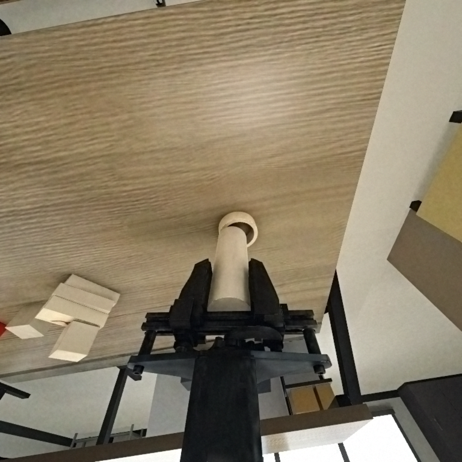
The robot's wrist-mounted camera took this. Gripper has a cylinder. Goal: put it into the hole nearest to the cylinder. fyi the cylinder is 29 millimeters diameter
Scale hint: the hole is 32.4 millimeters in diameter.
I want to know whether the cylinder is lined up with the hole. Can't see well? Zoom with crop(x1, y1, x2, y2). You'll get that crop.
crop(150, 180, 330, 360)
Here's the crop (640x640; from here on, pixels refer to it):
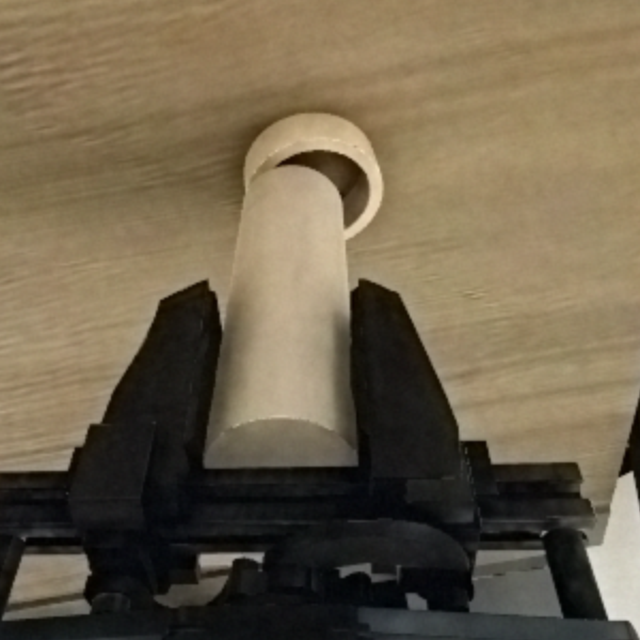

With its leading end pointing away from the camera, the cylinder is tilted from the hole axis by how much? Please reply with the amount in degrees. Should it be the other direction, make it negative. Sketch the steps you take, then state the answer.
If it were straight, the cylinder would be seen about 39° from end-on
It's seen about 32° from end-on
Its rear end leans 39 - 32 = 7° toward the camera, so its leading end points away from the camera
Answer: 7

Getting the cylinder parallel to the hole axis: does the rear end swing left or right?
right
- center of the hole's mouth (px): x=314, y=196
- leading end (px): x=292, y=208
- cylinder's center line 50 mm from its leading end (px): x=287, y=323
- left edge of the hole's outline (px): x=260, y=206
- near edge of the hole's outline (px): x=307, y=151
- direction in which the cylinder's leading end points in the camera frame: [0.03, -0.49, 0.87]
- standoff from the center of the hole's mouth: 3.0 mm
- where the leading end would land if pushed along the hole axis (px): x=291, y=202
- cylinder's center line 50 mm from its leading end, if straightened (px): x=312, y=341
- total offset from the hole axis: 7.1 mm
